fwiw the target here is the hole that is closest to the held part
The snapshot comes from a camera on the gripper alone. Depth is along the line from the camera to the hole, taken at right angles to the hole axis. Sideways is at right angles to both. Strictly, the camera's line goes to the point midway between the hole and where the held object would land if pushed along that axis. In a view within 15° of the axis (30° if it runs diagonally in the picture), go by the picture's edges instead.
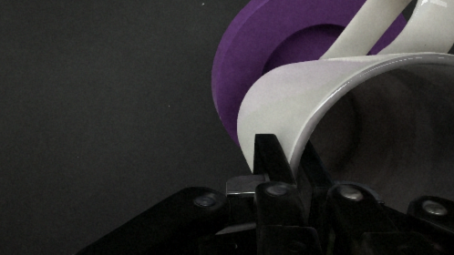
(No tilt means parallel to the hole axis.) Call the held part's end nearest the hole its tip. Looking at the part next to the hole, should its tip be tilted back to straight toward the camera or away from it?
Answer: Its tip should be tilted back toward the camera.
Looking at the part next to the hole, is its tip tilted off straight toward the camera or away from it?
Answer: Its tip is tilted off away from the camera.
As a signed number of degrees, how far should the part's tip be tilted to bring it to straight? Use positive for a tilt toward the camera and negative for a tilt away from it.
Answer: +17°
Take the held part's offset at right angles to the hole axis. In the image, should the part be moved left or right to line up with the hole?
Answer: Right
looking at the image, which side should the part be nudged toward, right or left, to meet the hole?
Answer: right
